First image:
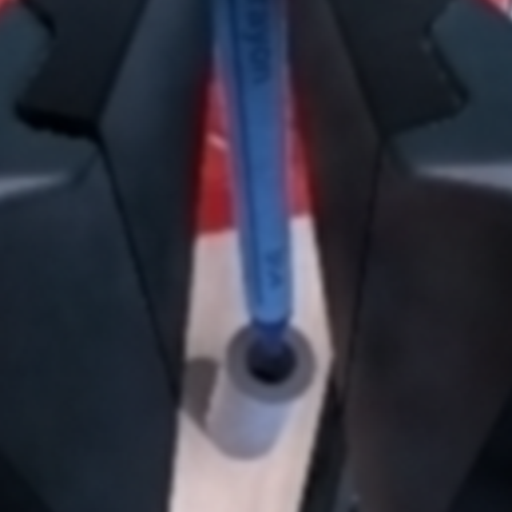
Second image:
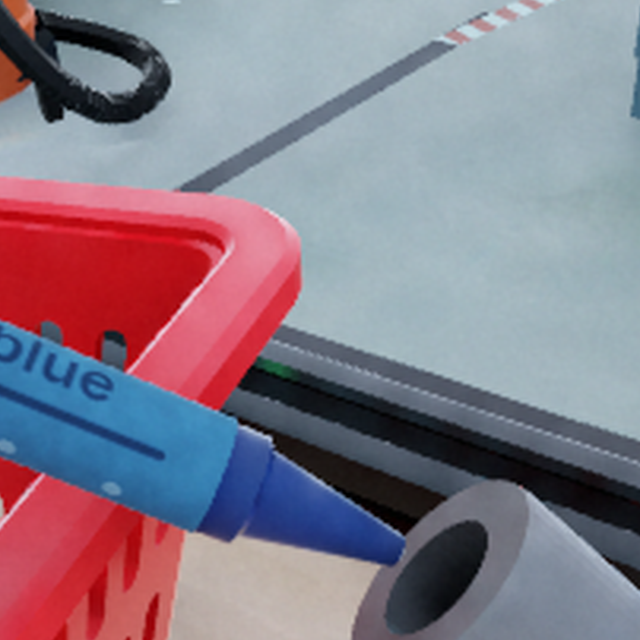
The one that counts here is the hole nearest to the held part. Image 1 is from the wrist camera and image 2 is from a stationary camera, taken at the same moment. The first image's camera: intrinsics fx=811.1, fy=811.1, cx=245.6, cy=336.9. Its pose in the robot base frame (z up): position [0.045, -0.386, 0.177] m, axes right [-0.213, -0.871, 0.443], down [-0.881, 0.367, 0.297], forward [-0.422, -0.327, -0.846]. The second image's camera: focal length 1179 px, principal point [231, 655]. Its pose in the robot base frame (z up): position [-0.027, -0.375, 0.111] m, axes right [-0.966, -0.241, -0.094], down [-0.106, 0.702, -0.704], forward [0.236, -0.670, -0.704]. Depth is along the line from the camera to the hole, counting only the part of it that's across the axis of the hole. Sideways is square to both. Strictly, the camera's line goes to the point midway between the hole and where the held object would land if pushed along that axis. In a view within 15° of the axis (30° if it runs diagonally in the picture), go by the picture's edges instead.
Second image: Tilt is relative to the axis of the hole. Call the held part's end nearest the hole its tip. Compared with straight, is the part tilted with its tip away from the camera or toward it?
It's tilted with its tip toward the camera.

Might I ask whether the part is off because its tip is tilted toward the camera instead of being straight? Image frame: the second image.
Yes

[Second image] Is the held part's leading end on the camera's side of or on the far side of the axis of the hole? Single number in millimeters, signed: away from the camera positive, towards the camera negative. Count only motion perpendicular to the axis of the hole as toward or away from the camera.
0

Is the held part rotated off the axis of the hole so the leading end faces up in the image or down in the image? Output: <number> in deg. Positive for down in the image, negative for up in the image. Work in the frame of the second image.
-16

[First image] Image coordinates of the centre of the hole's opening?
[271, 360]

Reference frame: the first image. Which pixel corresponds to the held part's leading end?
[273, 352]

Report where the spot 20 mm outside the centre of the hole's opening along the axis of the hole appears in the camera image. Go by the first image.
[290, 313]

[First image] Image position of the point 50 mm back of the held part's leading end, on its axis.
[256, 124]

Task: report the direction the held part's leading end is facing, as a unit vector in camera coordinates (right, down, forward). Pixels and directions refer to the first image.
[0.07, 0.59, 0.80]

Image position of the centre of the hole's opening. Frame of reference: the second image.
[434, 577]

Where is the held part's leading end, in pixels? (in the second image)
[403, 554]

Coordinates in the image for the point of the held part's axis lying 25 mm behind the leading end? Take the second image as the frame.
[54, 411]

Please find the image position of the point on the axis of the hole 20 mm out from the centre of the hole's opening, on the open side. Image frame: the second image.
[212, 396]

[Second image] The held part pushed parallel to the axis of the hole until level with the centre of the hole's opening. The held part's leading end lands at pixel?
[431, 577]

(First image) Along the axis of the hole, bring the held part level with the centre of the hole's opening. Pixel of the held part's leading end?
[271, 358]
